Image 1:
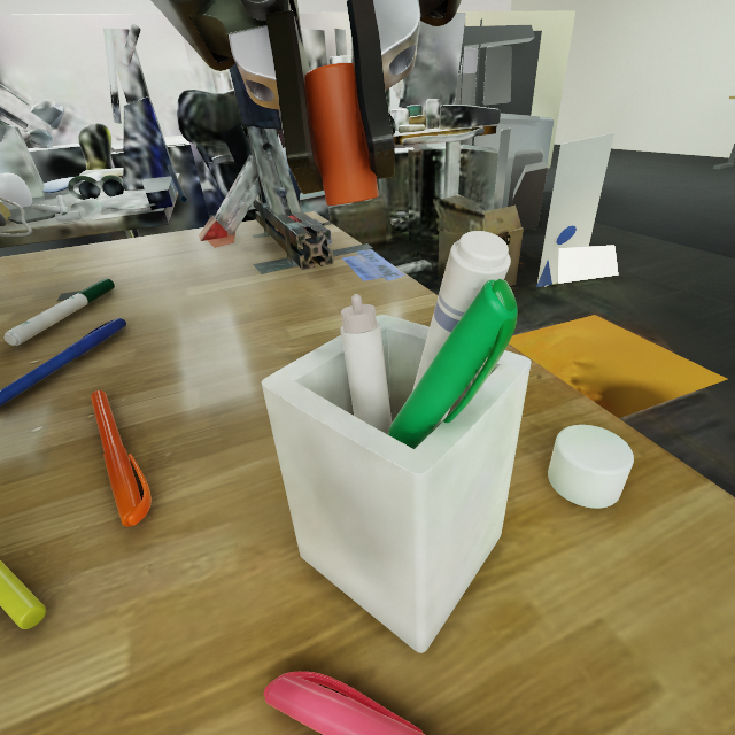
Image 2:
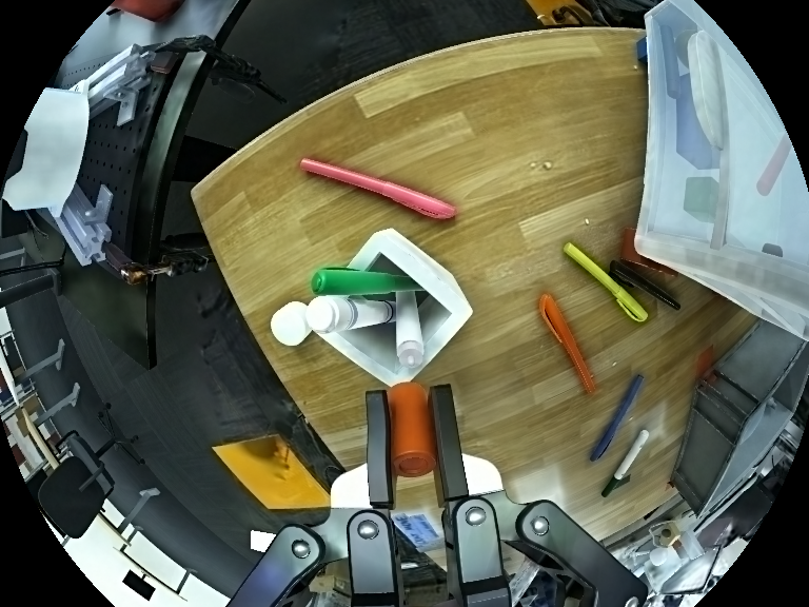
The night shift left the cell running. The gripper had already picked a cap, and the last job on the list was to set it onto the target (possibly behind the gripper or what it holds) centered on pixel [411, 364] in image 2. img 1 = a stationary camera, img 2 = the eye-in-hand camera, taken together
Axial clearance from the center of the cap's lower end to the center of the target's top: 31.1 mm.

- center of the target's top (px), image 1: (356, 295)
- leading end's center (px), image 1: (352, 200)
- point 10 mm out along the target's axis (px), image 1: (353, 267)
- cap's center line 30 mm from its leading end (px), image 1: (333, 82)
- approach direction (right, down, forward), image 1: [0.06, 0.84, 0.54]
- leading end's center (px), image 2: (406, 397)
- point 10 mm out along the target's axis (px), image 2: (410, 374)
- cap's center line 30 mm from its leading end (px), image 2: (412, 458)
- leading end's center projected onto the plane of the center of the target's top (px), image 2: (408, 360)
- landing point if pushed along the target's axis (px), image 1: (359, 297)
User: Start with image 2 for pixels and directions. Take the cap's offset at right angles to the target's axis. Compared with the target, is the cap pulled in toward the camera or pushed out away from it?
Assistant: Pulled in
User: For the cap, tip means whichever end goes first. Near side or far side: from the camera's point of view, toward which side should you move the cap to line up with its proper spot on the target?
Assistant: Far side
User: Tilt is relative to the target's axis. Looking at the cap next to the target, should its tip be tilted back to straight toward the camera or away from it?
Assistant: Its tip should be tilted back away from the camera.
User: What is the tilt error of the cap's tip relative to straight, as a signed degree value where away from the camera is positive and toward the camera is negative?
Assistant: -7°
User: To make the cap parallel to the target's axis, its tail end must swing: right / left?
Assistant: left
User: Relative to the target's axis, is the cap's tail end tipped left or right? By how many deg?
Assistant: right, 6°
